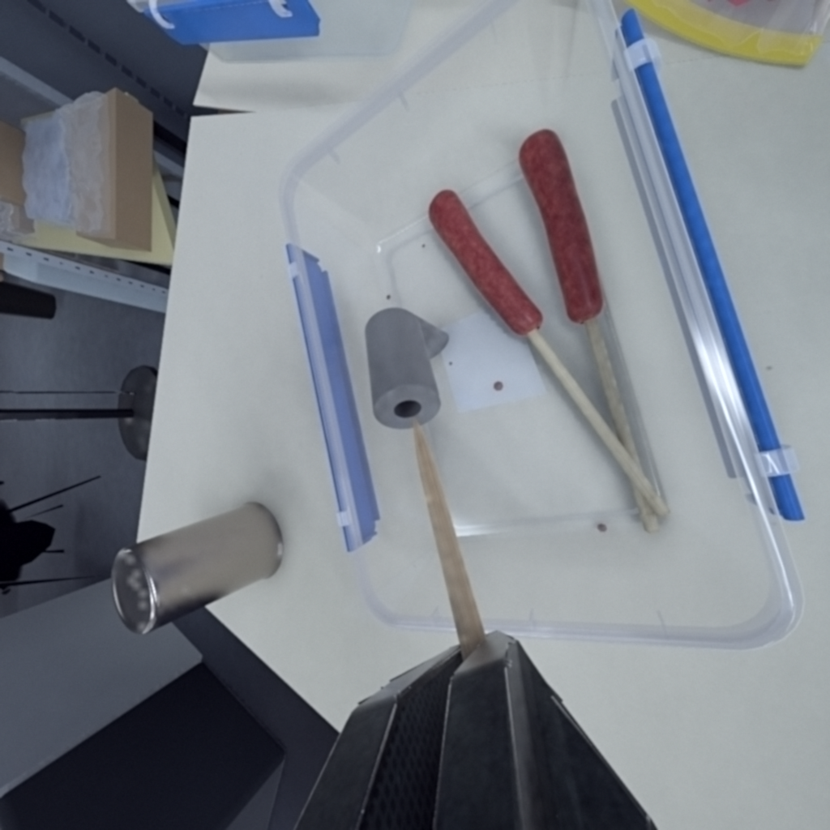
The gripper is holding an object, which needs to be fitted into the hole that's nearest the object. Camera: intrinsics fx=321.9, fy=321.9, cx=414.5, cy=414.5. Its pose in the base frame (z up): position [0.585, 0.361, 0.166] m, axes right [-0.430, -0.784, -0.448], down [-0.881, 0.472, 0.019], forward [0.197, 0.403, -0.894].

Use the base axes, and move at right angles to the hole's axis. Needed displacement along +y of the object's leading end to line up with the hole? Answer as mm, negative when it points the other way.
3.7
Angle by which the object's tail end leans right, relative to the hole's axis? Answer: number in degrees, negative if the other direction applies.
2
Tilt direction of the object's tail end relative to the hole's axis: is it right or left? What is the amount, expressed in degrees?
right, 2°
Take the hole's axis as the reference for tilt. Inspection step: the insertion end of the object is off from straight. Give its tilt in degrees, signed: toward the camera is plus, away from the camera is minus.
-12°
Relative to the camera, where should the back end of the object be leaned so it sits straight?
Away from the camera
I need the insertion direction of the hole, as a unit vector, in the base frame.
[0.88, 0.00, -0.48]
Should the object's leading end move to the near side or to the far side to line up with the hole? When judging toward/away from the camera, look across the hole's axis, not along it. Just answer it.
far side
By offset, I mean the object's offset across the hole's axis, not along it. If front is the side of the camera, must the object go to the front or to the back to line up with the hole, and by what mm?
To the back, 4.4 mm.
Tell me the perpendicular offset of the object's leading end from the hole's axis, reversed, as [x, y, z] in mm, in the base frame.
[-1.4, 3.7, -2.6]
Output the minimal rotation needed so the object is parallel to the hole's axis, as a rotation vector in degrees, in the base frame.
[-4, -9, -7]
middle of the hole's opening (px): [407, 409]
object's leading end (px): [413, 416]
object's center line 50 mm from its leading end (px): [452, 564]
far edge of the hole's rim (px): [409, 417]
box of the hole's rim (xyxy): [393, 400, 421, 418]
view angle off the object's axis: 41°
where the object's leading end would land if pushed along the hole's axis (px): [410, 400]
